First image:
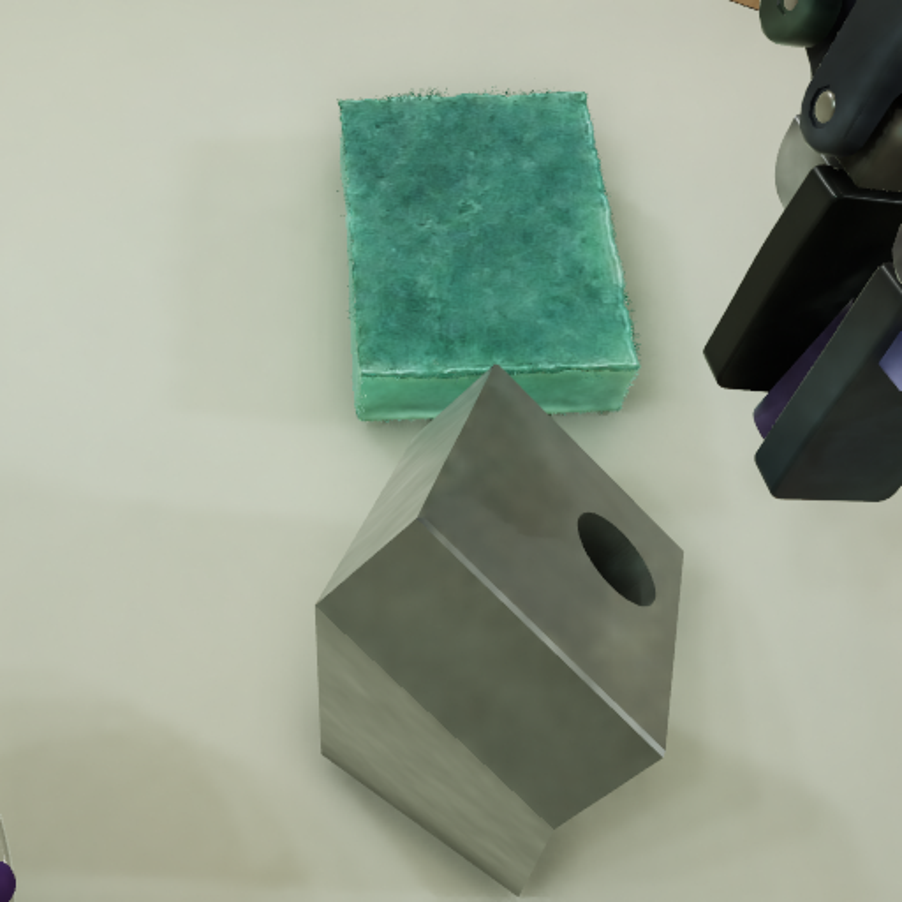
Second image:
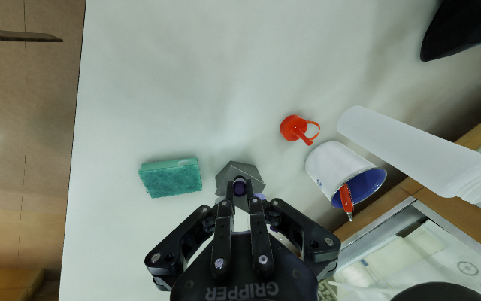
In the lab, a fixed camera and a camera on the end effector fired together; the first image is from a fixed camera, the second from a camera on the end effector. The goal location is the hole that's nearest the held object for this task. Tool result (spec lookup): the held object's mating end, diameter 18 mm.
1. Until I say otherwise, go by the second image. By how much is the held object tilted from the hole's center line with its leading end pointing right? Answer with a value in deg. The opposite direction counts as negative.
0
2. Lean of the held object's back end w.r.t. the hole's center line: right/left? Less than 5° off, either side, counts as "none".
none
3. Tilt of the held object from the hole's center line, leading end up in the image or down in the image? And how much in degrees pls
7° up
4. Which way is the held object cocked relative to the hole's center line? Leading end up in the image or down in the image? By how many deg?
7° up
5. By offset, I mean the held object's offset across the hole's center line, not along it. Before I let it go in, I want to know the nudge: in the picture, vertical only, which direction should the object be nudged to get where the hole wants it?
Down
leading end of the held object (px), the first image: (789, 444)
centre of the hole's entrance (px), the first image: (617, 558)
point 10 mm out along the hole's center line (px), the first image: (662, 524)
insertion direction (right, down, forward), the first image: [-0.68, 0.60, 0.43]
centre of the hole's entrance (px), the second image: (239, 181)
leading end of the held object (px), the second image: (240, 183)
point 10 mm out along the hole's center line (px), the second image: (239, 182)
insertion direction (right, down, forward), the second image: [0.03, 0.10, 0.99]
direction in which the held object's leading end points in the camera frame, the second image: [0.04, -0.03, 1.00]
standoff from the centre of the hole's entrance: 34 mm
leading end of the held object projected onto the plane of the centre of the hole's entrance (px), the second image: (240, 181)
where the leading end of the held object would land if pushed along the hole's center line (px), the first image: (623, 569)
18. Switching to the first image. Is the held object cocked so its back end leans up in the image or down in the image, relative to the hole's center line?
up
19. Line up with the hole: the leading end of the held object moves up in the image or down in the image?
up
